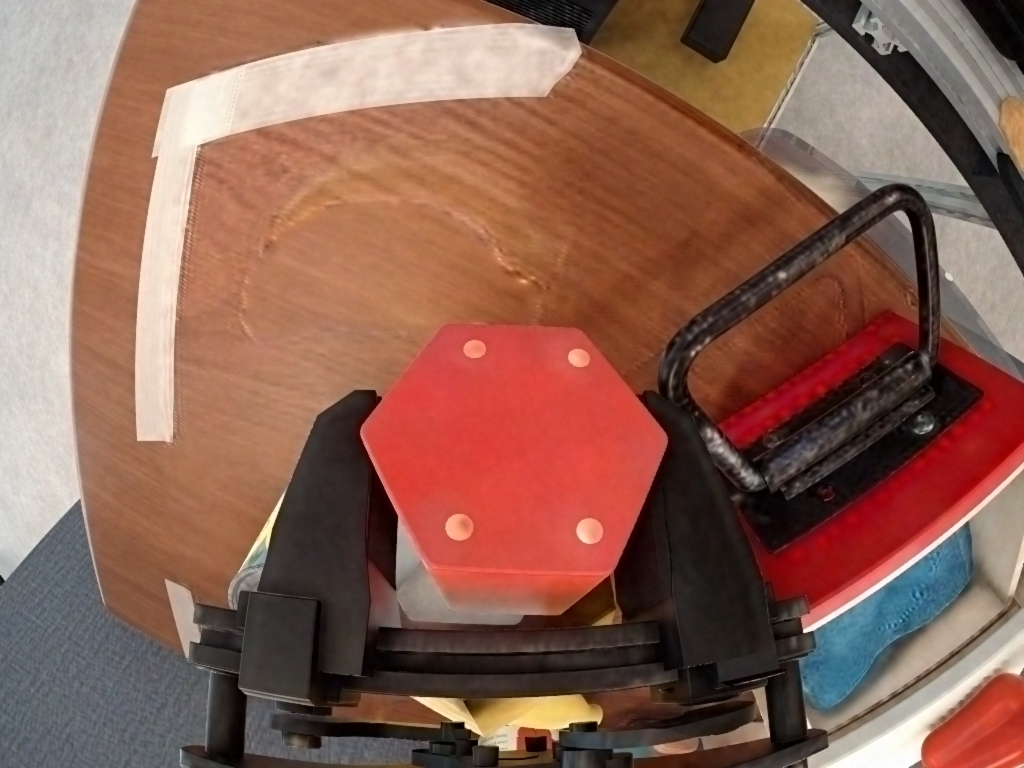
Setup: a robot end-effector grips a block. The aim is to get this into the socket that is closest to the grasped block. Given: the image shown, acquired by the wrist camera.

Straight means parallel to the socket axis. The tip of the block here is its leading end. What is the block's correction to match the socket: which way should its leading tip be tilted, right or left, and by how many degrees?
Right, 3 degrees
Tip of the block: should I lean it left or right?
Right.
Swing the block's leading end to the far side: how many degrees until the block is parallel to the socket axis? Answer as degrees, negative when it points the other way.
-18
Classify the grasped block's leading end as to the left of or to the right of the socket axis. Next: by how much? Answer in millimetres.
8.8 mm right
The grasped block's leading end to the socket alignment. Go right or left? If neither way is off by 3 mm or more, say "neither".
left
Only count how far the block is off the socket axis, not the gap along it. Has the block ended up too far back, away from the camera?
No
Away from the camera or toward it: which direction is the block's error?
Toward the camera.
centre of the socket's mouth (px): (465, 545)
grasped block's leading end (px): (504, 525)
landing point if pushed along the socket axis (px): (507, 547)
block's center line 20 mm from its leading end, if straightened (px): (497, 459)
